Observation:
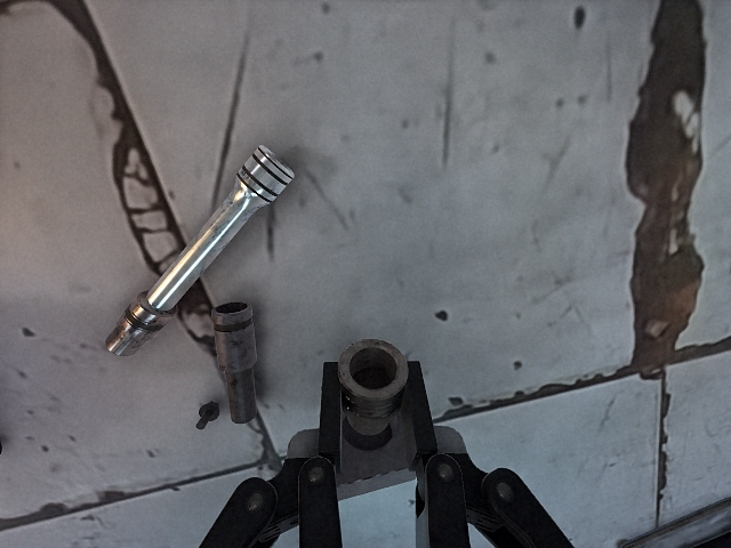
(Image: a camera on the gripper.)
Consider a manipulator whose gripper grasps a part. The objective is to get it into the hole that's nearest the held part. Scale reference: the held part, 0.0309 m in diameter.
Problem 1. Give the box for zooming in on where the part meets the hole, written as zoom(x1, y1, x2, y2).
zoom(290, 340, 440, 490)
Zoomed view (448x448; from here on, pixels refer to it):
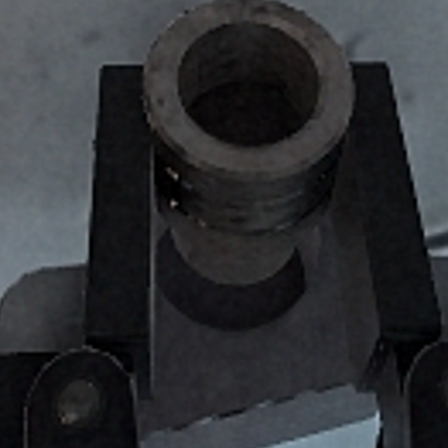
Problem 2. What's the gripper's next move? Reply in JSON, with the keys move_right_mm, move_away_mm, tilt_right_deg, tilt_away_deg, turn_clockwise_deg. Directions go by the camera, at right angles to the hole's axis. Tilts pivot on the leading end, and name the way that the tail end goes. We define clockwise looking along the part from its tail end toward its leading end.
{"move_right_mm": -0.3, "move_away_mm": -0.1, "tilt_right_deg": 1, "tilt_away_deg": -5, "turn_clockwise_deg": 0}
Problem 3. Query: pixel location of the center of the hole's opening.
(232, 231)
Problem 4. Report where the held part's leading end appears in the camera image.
(235, 218)
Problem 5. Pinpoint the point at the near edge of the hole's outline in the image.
(221, 330)
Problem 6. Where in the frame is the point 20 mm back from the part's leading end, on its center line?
(241, 158)
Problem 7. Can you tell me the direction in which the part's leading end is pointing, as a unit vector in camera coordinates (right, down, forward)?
[-0.04, 0.79, 0.62]
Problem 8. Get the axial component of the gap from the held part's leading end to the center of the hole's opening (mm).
6.0
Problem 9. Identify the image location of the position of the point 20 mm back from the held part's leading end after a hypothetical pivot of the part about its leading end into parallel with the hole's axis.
(240, 169)
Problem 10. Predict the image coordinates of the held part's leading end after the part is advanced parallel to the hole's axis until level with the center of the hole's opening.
(233, 231)
